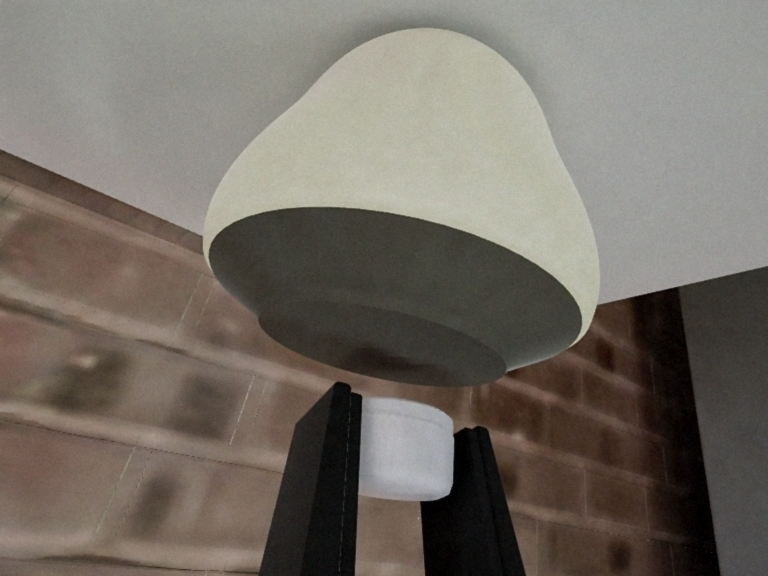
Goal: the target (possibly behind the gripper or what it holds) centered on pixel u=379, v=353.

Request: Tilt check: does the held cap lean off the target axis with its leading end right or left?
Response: left

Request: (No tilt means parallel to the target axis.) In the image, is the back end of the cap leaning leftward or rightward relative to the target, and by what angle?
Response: Rightward, 5.1°

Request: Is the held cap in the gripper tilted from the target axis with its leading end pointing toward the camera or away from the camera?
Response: away
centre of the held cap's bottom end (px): [393, 417]
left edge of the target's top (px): [260, 329]
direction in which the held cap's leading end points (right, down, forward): [0.10, -0.81, 0.58]
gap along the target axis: 16.5 mm
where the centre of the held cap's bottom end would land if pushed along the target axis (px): [403, 357]
